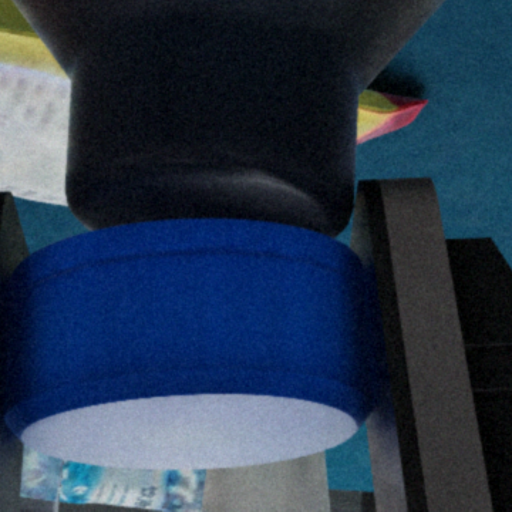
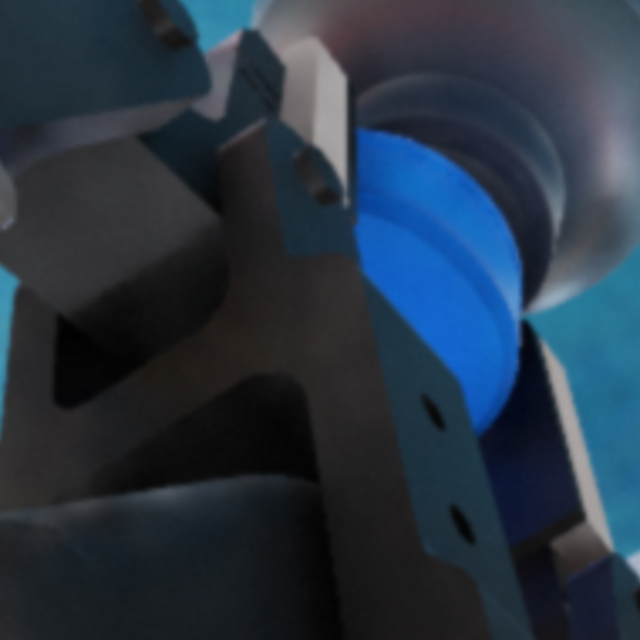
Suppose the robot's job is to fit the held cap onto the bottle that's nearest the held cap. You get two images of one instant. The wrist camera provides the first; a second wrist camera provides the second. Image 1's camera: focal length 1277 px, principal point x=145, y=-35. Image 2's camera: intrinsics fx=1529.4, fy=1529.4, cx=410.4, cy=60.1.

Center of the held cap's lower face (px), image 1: x=186, y=279
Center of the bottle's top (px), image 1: x=207, y=221
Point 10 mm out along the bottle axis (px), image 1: x=202, y=325
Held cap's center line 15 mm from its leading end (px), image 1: x=192, y=437
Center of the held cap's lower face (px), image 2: x=365, y=270
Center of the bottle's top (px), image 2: x=425, y=243
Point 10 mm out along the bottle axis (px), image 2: x=416, y=287
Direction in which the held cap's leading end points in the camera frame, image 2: [0.05, -0.40, 0.91]
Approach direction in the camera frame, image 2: [0.11, -0.33, 0.94]
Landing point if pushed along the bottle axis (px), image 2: x=369, y=254
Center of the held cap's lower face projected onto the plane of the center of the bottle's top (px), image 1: x=188, y=242
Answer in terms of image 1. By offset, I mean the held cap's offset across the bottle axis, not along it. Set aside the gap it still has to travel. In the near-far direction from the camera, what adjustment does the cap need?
Move it nearer the camera.
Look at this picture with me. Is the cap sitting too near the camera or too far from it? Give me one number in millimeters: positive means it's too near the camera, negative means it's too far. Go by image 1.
-6 mm
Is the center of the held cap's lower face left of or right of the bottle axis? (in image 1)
Left
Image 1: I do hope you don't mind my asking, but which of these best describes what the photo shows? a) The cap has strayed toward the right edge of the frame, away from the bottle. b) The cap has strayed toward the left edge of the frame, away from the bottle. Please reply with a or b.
b
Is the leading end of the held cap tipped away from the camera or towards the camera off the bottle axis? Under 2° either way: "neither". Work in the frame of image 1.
neither
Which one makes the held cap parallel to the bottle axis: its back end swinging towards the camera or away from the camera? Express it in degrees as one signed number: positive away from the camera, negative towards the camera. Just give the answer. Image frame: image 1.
0.7
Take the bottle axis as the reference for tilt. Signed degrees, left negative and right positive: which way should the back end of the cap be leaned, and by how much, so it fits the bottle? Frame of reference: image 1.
-5.3°
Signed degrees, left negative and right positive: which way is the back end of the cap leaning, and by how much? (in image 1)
+5.3°
